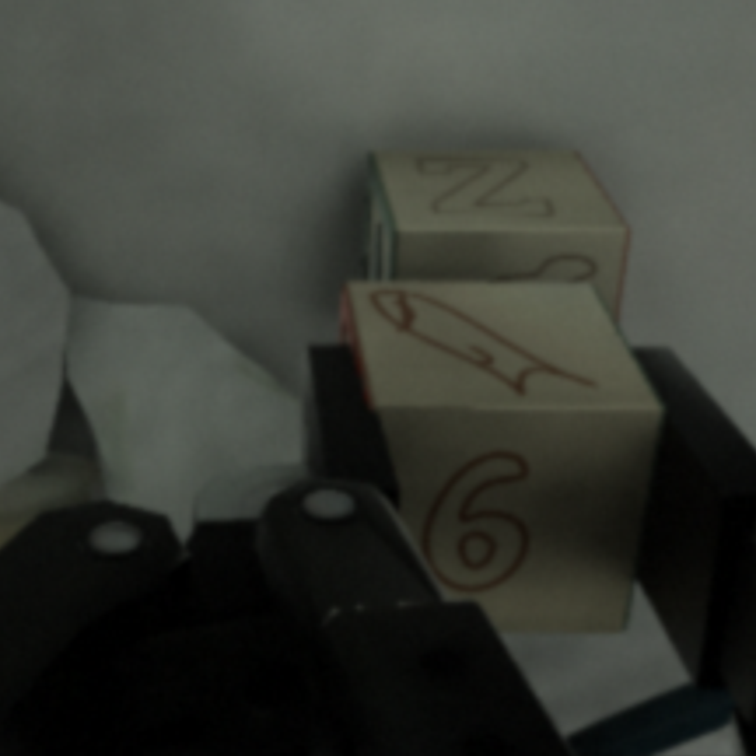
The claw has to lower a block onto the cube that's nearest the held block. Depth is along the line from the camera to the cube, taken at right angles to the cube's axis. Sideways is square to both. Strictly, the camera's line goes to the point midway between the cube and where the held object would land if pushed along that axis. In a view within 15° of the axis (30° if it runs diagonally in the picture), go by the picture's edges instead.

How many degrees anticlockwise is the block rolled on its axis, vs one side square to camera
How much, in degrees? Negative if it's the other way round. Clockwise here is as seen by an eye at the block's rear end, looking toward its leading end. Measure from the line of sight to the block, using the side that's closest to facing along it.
-20
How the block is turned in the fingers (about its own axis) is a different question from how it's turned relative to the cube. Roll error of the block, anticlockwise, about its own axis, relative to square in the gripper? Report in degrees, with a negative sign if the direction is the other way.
0
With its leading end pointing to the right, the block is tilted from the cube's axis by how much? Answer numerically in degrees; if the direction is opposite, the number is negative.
0
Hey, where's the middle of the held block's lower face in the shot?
[456, 385]
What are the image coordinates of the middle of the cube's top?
[501, 331]
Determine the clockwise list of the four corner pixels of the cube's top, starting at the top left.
[392, 228], [633, 228], [604, 427], [379, 426]
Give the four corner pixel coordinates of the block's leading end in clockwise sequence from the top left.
[342, 279], [594, 281], [564, 484], [330, 482]
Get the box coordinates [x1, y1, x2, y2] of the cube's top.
[379, 228, 633, 427]
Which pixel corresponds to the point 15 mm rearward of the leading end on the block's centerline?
[478, 451]
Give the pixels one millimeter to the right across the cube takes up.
7.7
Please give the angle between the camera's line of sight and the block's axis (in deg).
32
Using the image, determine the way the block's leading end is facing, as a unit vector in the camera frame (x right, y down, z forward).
[0.03, -0.44, 0.90]
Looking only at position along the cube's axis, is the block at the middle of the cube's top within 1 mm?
No
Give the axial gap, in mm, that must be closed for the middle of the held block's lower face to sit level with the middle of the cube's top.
12 mm
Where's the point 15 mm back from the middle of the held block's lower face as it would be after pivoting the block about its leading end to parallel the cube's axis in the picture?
[478, 450]
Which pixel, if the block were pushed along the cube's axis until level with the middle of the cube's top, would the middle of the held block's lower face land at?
[441, 339]
